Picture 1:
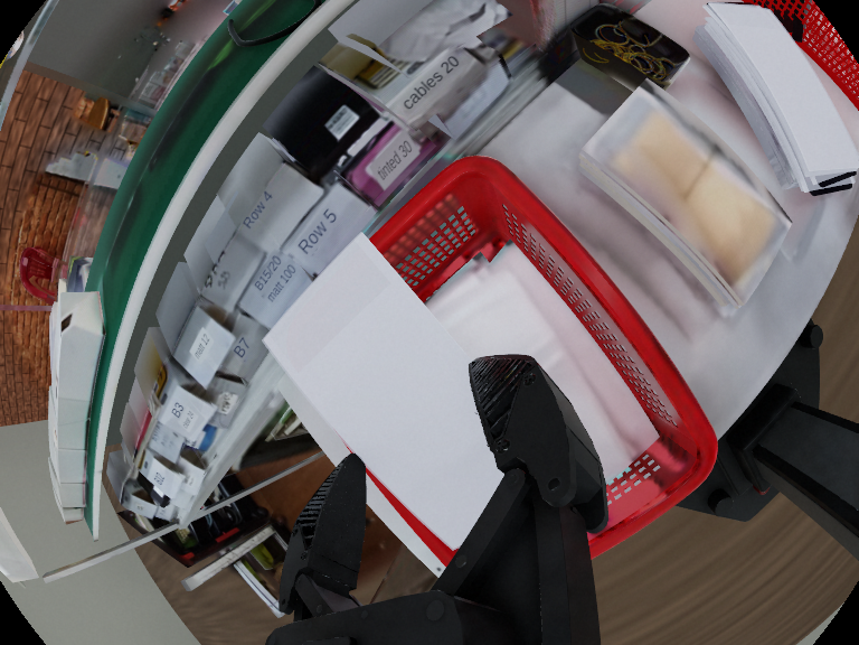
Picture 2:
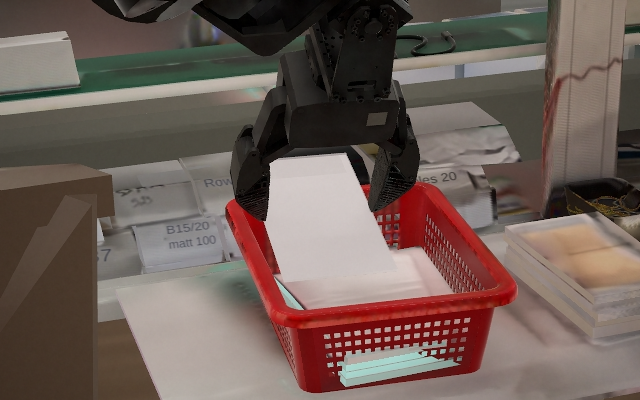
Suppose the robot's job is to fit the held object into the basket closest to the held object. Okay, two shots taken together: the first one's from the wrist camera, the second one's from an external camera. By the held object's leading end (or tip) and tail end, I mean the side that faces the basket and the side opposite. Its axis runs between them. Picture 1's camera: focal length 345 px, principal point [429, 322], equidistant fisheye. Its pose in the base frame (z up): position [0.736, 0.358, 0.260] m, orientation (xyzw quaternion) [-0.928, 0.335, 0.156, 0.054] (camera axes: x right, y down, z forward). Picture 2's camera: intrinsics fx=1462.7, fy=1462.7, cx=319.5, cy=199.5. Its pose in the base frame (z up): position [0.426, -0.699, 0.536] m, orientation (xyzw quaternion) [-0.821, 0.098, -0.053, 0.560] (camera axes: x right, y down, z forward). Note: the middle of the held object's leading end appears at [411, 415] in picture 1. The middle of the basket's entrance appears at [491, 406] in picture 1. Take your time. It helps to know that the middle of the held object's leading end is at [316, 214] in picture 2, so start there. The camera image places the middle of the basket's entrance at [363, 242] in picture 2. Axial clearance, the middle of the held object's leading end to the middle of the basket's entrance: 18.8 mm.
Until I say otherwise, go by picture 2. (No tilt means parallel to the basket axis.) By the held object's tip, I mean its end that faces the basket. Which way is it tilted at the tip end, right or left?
left

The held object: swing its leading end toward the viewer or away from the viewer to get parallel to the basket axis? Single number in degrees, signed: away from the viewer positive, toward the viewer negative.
-11

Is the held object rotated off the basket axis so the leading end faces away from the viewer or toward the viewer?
Away

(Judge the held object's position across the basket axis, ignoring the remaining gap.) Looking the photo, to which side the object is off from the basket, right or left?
Left

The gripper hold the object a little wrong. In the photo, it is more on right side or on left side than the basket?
Left side

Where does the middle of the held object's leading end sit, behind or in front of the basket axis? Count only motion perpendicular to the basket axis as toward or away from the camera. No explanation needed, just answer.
Behind

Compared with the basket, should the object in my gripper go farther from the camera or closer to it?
It should go closer to the camera.

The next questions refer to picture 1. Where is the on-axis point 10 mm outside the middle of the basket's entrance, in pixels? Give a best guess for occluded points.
[488, 410]

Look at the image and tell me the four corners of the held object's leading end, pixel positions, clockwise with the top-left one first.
[362, 232], [574, 481], [453, 548], [263, 339]

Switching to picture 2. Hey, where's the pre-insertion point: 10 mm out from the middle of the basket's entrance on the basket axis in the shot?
[363, 230]

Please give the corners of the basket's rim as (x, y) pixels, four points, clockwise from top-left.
[238, 203], [422, 184], [507, 286], [290, 312]

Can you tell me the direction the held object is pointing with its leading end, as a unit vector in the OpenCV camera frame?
[-0.03, 0.84, 0.54]

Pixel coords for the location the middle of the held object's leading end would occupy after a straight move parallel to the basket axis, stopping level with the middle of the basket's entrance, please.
[317, 235]

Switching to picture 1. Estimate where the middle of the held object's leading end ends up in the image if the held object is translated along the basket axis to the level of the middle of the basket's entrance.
[423, 407]
